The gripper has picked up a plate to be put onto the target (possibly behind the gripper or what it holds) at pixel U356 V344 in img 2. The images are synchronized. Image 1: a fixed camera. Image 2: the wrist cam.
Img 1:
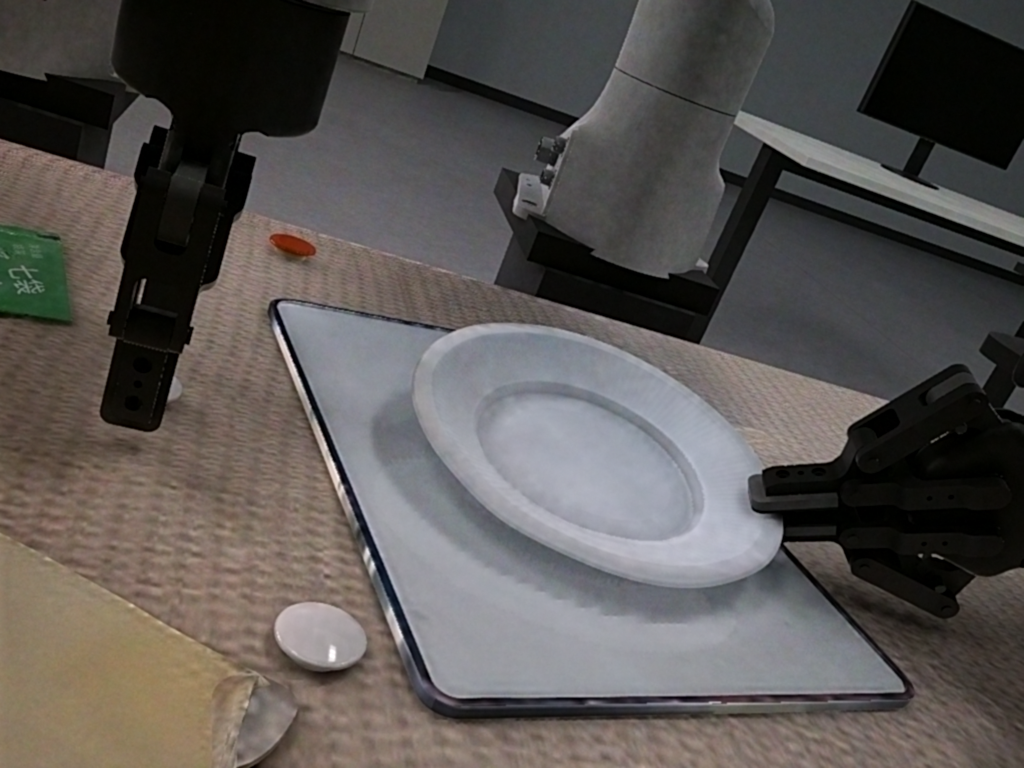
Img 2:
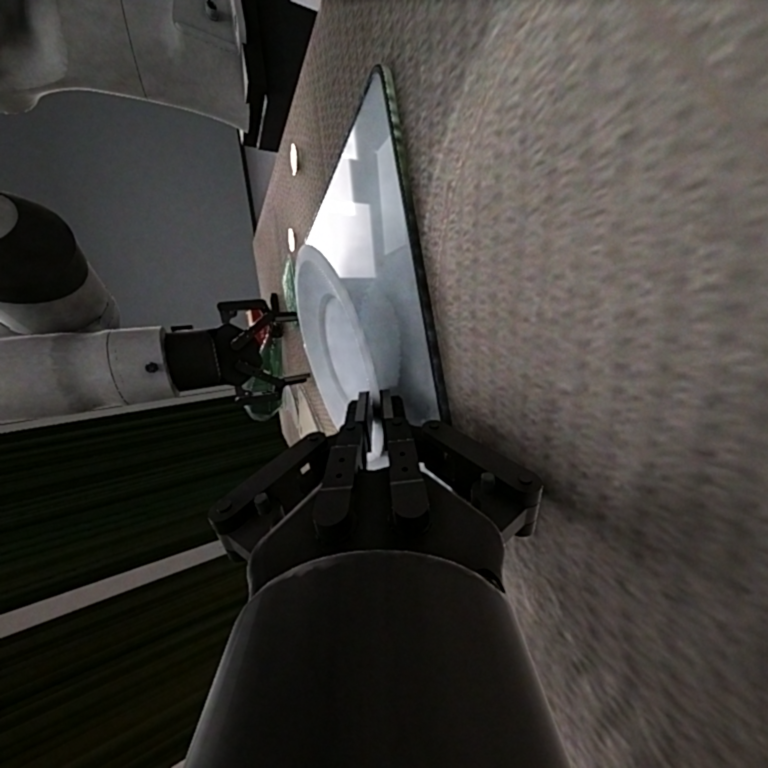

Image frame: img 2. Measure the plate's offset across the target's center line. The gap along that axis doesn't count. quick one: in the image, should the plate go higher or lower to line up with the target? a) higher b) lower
a
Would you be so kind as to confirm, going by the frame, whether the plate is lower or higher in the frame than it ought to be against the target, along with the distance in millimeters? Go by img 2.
Lower, 12 mm
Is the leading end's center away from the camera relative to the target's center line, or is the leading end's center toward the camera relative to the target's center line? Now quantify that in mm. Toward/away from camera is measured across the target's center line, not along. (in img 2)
8 mm toward
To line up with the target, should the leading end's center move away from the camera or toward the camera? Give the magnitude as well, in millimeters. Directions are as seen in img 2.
8 mm away
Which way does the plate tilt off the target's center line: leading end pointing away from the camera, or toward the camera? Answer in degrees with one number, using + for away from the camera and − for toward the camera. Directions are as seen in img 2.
-2
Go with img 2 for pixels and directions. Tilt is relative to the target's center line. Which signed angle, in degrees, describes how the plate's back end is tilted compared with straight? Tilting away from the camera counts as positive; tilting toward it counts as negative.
+2°
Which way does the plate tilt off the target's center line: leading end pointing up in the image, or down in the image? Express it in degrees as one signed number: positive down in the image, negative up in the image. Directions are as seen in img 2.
-8
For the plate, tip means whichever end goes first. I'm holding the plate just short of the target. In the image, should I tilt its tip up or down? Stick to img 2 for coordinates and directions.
Down
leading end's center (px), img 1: (586, 463)
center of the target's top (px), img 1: (552, 472)
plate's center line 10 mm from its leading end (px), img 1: (595, 447)
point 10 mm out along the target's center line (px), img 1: (560, 454)
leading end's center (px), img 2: (347, 358)
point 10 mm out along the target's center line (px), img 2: (346, 345)
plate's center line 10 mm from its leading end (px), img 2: (336, 361)
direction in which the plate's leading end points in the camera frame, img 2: [0.87, -0.30, 0.39]
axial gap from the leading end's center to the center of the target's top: 14 mm
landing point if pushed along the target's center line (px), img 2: (361, 356)
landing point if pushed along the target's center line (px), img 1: (575, 488)
